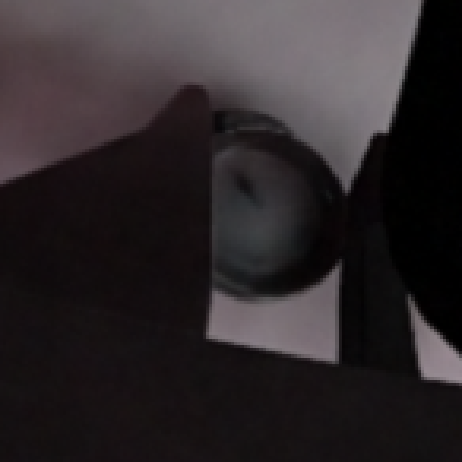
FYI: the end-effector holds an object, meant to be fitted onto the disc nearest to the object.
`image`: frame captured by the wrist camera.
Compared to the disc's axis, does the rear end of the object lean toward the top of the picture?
yes
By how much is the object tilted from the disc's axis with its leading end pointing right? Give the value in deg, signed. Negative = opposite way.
-0.9
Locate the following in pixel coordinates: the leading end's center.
(258, 216)
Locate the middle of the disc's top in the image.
(236, 200)
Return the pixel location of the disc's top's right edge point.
(322, 196)
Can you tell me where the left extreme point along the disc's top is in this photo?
(146, 203)
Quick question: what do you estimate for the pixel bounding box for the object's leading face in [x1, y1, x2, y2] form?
[169, 133, 344, 304]
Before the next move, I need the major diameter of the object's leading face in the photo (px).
181
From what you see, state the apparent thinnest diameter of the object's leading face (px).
165
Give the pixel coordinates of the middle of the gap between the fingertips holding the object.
(278, 145)
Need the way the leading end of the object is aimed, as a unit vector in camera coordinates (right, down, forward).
[-0.26, 0.48, 0.84]
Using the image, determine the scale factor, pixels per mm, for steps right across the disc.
6.0
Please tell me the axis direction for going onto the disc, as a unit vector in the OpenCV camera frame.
[-0.28, 0.01, 0.96]
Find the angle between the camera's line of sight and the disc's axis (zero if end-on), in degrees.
16.1
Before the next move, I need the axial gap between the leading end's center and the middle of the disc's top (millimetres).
15.6
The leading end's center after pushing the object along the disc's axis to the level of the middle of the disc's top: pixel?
(234, 200)
